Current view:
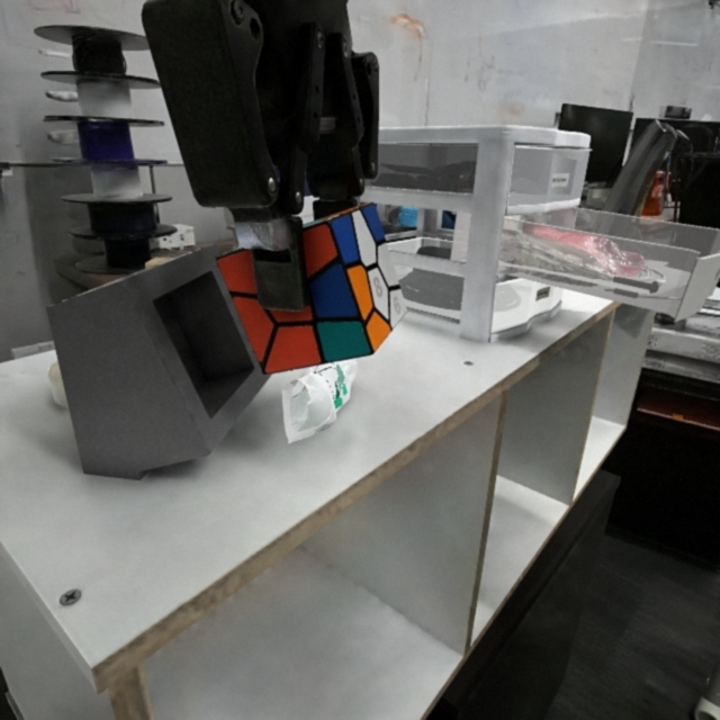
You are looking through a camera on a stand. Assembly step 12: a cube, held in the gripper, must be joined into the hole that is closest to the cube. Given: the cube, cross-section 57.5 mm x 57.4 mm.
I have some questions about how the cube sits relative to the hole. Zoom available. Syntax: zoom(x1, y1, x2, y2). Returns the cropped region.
zoom(60, 180, 430, 550)
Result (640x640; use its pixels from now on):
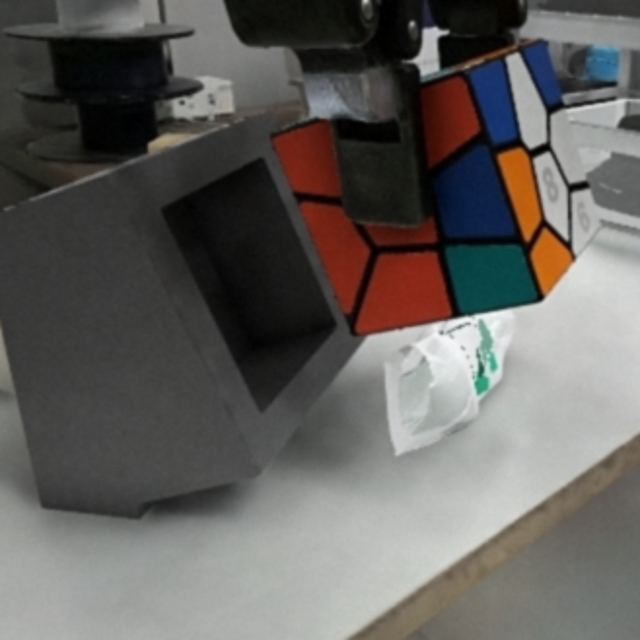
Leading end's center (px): [363, 208]
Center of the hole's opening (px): [262, 276]
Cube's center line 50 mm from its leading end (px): [518, 166]
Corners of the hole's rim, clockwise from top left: [159, 208], [263, 156], [338, 326], [260, 415]
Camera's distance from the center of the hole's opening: 27.3 cm
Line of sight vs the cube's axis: 56.6 deg
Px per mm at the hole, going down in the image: 3.3
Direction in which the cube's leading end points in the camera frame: [-0.89, 0.17, 0.42]
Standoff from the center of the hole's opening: 39 mm
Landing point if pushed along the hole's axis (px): [246, 244]
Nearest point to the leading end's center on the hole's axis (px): [377, 241]
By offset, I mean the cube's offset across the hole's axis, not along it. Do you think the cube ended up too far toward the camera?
Yes
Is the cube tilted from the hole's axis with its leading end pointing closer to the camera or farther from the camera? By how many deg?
Farther, 10.3 deg
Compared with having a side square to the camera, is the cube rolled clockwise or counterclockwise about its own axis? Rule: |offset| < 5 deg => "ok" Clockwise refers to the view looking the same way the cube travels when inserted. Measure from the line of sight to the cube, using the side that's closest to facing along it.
Counterclockwise
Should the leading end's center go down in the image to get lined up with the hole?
Yes
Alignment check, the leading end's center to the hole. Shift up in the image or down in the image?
Down
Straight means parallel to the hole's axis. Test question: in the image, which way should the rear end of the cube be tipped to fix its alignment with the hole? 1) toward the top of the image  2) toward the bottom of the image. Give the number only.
1
